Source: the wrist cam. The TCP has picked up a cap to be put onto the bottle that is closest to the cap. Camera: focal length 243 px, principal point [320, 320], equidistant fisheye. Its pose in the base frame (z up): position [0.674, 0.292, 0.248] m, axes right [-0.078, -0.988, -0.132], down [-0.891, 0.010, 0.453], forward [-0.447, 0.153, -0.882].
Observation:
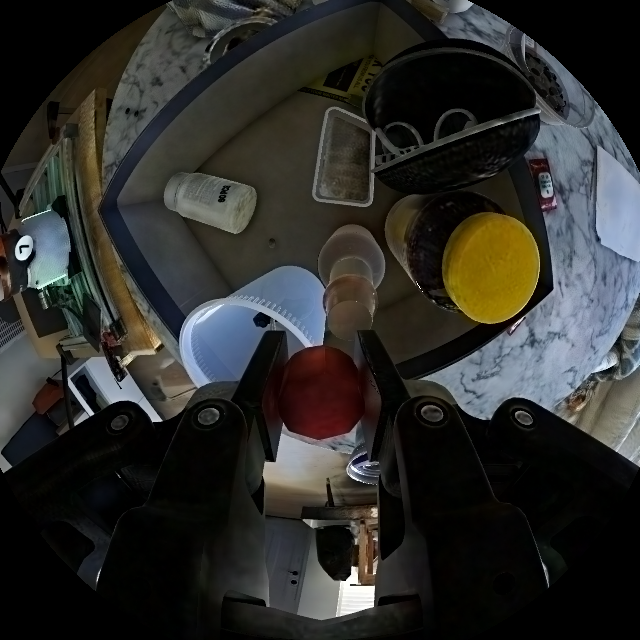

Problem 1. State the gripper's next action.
Tilt the cap's rear end 8° left and 6° farther from the camera, pivoting on its leading end. Move the cap 0.75 cm right and 0.72 cm closer to the camera. Then slide it straight on.
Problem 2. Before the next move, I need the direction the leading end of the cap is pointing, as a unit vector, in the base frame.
[-0.08, 0.15, -0.99]
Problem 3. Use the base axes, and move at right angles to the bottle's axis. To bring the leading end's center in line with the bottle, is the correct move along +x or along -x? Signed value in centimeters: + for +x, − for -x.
0.59
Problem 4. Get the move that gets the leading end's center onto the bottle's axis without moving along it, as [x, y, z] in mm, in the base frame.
[5.9, -8.5, 0.0]
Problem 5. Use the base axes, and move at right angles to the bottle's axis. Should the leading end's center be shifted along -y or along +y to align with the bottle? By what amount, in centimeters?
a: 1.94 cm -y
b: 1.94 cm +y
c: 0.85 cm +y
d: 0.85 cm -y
d
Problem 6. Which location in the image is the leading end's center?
[320, 379]
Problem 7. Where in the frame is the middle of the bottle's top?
[349, 321]
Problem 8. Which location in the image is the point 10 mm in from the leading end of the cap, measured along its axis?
[320, 400]
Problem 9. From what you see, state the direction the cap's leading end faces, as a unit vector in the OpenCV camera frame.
[-0.01, -0.37, 0.93]
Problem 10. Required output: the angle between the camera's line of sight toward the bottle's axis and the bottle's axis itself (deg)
27
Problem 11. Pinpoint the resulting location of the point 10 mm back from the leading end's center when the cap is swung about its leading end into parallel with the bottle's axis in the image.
[315, 402]
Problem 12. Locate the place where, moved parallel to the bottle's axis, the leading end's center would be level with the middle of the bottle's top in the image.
[329, 334]
